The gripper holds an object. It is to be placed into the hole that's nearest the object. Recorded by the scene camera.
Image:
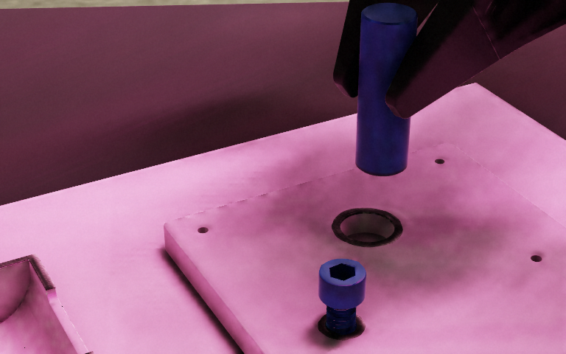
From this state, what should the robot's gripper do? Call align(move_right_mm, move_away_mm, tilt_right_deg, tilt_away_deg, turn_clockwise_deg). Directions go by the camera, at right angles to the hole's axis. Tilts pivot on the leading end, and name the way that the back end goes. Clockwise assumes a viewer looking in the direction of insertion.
align(-3.3, -3.2, 0, -1, 0)
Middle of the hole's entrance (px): [367, 226]
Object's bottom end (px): [381, 164]
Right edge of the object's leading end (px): [407, 165]
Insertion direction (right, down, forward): [0.00, 0.86, 0.52]
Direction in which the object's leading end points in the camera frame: [0.00, 0.86, 0.51]
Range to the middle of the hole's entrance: 34.0 cm

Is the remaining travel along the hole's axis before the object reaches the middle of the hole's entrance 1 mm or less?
No
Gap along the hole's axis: 21.1 mm
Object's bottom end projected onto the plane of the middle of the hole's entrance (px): [378, 221]
